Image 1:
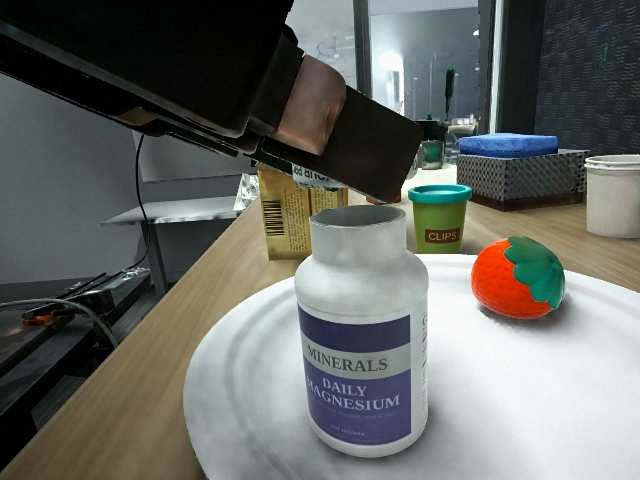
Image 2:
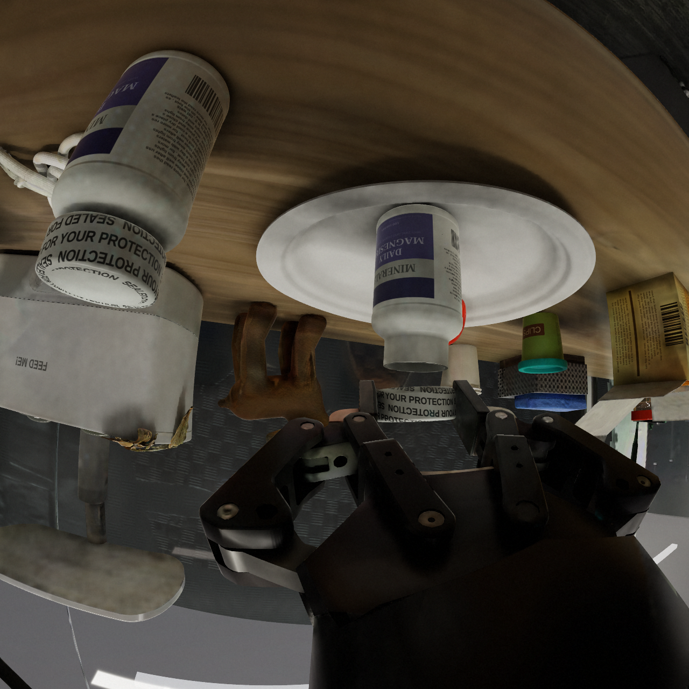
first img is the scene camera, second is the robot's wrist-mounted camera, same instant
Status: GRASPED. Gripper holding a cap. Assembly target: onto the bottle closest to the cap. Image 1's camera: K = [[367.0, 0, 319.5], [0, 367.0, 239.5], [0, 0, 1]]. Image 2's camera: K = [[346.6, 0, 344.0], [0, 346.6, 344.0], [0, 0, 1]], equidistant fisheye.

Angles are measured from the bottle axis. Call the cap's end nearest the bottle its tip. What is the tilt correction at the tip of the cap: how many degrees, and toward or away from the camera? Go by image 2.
2° away from the camera
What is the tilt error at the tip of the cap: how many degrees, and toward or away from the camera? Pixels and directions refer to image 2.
2° toward the camera
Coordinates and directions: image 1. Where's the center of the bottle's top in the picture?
(356, 214)
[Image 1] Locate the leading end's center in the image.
(355, 182)
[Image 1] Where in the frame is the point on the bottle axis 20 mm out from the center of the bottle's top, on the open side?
(353, 153)
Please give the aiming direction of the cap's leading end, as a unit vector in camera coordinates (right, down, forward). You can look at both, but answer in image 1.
[0.09, 0.98, 0.20]
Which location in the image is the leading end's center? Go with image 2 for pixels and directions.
(414, 389)
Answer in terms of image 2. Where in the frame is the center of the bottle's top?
(415, 367)
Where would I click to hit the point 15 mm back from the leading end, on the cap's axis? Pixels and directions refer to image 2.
(415, 420)
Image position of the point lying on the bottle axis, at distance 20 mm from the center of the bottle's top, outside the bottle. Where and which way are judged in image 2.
(413, 408)
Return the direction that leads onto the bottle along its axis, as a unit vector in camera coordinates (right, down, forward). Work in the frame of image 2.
[0.08, -0.97, 0.21]
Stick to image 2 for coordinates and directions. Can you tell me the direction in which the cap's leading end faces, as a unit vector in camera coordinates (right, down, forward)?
[-0.01, -0.98, 0.20]
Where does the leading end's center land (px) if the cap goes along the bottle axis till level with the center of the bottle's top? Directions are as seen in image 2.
(415, 367)
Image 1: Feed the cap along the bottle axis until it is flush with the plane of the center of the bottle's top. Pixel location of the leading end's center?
(356, 214)
